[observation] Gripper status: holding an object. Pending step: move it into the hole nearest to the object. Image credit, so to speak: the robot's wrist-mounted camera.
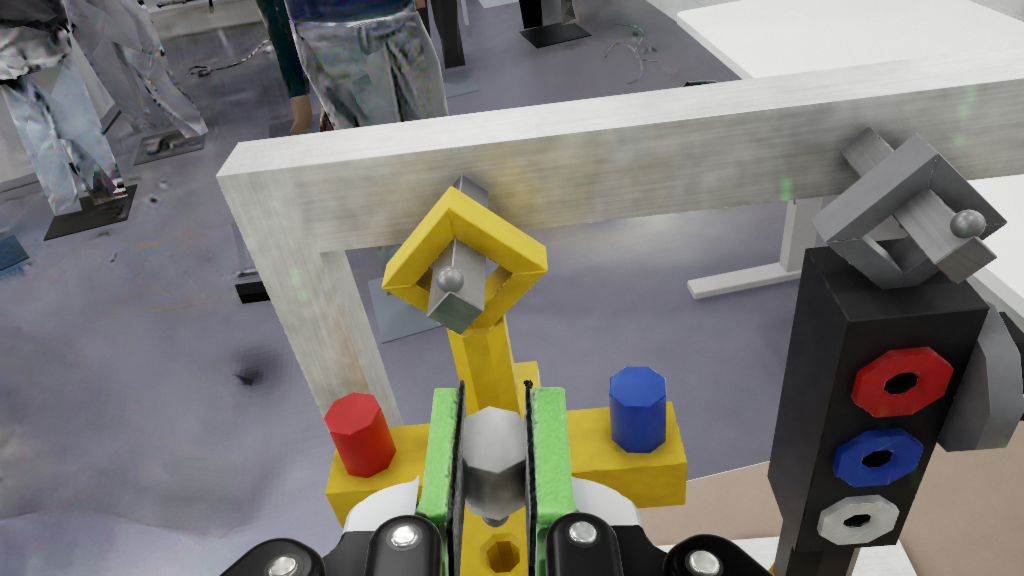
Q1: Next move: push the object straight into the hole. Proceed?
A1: Not yet. Swing the object's tail end 6 deg left and 8 deg farther from the camera, pivoting on its lower end. Then guide it straight in.
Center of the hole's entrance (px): (502, 553)
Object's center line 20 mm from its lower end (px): (494, 480)
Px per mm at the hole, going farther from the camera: 3.4
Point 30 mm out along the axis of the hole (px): (485, 485)
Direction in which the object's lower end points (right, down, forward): [0.00, 0.71, 0.70]
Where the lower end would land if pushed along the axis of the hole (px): (503, 554)
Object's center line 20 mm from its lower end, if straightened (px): (483, 472)
